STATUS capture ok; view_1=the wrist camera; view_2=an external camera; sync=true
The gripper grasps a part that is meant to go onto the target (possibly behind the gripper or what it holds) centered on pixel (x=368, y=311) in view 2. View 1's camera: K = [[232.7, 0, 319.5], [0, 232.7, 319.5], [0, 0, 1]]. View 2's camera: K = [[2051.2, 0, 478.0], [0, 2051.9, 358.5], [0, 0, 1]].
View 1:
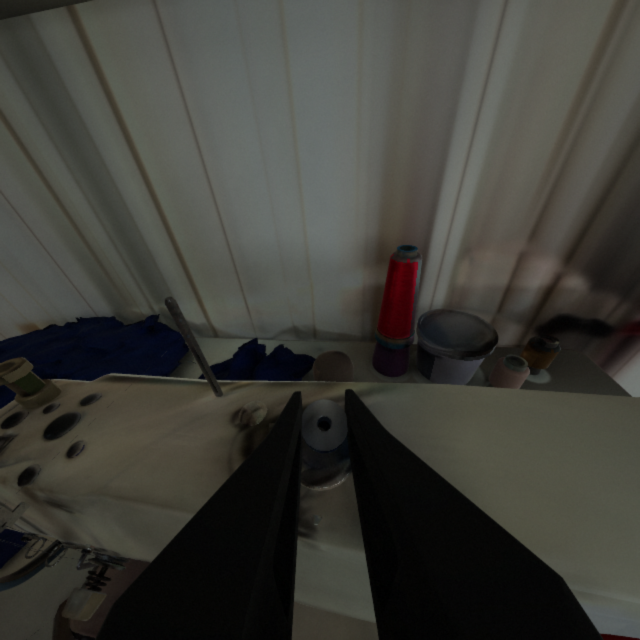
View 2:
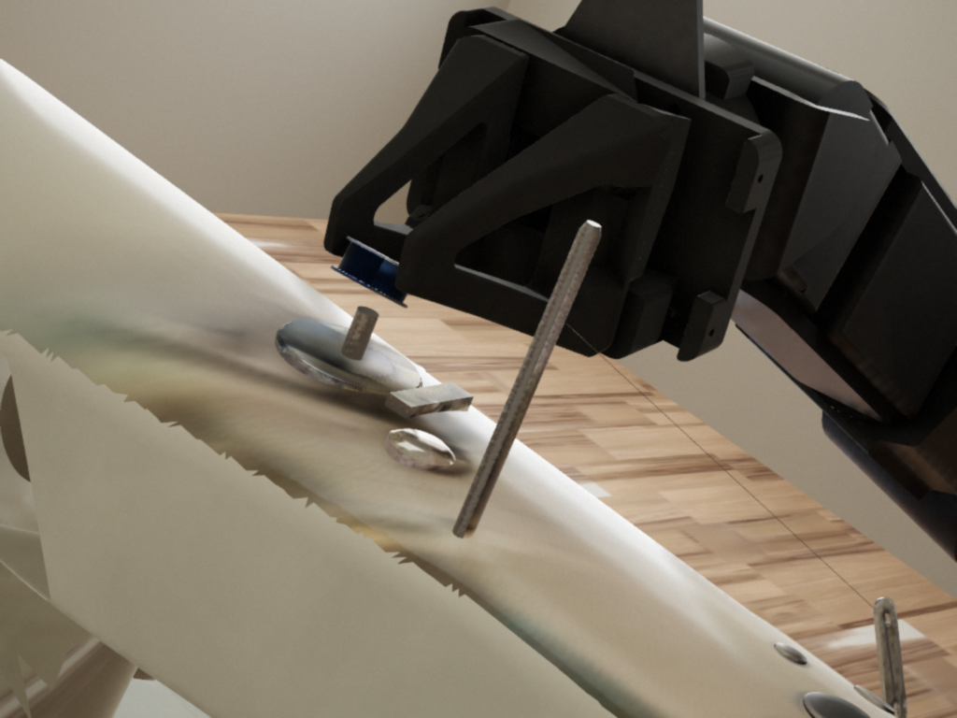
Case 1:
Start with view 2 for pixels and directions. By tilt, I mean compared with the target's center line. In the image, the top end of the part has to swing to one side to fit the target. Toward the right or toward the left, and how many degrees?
Toward the left, 7°
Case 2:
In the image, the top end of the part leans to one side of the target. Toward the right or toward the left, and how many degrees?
Toward the right, 7°
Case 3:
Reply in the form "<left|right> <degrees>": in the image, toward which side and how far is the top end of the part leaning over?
right 7
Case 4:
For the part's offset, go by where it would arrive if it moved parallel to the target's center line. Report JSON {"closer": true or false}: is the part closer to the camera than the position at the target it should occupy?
{"closer": false}
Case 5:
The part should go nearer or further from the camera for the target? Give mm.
Nearer, 2 mm.
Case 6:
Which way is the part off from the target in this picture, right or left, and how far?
Left, 2 mm
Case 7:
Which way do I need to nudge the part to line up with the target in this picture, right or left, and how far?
Right, 2 mm
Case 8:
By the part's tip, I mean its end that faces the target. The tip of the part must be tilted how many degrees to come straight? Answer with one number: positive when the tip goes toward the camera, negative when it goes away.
-17°
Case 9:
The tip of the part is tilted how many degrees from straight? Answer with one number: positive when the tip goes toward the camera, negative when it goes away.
+17°
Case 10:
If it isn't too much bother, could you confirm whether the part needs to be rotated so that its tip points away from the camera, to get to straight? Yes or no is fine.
Yes
